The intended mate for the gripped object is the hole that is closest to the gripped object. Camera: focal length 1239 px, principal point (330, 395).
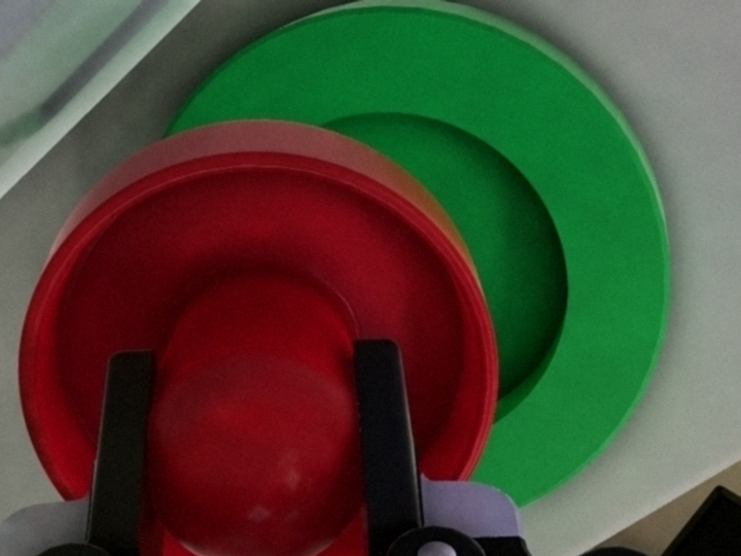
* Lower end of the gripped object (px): (262, 341)
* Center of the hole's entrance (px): (388, 290)
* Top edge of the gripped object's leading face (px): (256, 117)
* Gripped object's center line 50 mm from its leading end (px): (255, 481)
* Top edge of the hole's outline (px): (391, 112)
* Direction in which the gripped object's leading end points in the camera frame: [-0.03, -0.41, 0.91]
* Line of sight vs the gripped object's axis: 21.5 deg
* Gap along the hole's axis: 68 mm
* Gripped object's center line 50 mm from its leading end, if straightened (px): (159, 473)
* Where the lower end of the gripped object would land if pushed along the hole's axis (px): (347, 232)
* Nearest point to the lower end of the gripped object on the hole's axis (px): (316, 414)
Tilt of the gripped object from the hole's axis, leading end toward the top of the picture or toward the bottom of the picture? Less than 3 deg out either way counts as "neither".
neither
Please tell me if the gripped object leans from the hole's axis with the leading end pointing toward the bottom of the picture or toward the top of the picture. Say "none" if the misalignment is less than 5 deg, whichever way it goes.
none
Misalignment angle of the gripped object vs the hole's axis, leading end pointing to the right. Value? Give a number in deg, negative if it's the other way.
-14.7
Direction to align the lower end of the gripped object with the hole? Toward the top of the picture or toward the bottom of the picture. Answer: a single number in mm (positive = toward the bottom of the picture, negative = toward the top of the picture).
12
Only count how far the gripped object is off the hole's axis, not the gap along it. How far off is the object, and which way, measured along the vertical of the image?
12 mm toward the top
